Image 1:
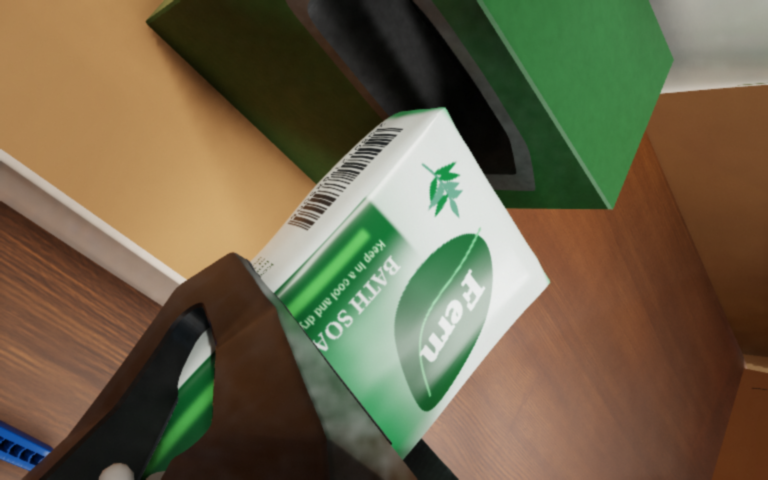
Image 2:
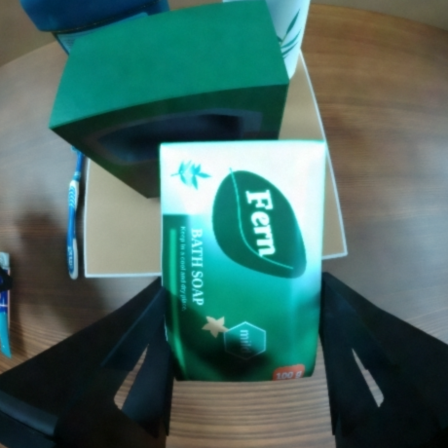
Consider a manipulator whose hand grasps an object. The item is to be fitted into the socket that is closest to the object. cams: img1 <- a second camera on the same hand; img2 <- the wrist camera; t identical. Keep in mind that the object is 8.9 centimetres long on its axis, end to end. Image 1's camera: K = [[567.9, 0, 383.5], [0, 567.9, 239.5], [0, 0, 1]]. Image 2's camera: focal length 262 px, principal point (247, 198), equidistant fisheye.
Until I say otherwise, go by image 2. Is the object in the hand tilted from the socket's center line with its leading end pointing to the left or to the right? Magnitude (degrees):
5 degrees right
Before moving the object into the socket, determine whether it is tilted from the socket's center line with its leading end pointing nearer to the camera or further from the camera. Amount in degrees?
13 degrees nearer
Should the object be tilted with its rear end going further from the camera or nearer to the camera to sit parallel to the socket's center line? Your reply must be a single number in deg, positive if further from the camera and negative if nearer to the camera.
-13
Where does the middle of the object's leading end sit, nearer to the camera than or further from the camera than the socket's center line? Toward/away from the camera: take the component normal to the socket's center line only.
nearer
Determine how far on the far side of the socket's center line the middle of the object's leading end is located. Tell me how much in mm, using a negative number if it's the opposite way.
-5.7
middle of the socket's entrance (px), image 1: (419, 90)
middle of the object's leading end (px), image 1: (477, 195)
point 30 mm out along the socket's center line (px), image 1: (351, 202)
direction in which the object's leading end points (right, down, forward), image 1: [0.65, -0.72, 0.23]
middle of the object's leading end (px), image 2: (243, 144)
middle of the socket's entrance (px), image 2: (173, 139)
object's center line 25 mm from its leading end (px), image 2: (244, 214)
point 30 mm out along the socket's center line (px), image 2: (175, 215)
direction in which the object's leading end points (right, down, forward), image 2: [-0.01, -1.00, 0.03]
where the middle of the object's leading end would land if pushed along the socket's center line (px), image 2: (241, 126)
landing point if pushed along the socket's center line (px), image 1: (490, 171)
